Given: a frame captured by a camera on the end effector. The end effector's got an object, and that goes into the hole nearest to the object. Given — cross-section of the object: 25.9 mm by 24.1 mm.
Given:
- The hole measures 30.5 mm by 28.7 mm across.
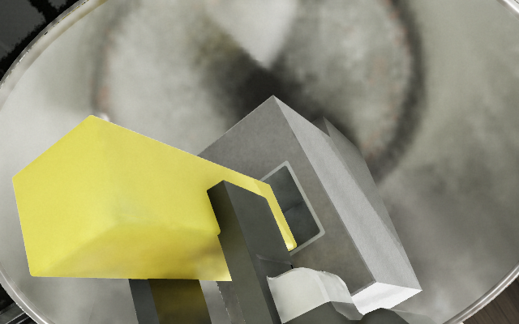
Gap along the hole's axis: 7.7 mm
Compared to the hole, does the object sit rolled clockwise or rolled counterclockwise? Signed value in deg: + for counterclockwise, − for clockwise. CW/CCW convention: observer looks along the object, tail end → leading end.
-3
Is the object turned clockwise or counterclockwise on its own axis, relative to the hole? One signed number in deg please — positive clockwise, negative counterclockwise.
3
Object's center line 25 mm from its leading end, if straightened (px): (208, 220)
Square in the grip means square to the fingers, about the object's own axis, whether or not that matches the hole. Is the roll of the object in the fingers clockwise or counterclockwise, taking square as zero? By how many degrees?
Counterclockwise, 1°
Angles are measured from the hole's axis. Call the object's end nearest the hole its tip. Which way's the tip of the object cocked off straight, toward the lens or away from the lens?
Away
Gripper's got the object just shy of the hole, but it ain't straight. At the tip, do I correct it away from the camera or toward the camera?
Toward
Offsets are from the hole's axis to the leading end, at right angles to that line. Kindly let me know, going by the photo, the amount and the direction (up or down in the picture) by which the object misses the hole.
Down, 5.7 mm
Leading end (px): (253, 232)
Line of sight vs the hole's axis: 32°
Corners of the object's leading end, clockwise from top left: (212, 220), (269, 183), (298, 246), (236, 282)
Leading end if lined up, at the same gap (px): (257, 216)
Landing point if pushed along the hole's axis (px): (264, 235)
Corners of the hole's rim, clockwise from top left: (223, 209), (285, 164), (321, 232), (251, 277)
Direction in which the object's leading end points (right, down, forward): [0.48, 0.22, 0.85]
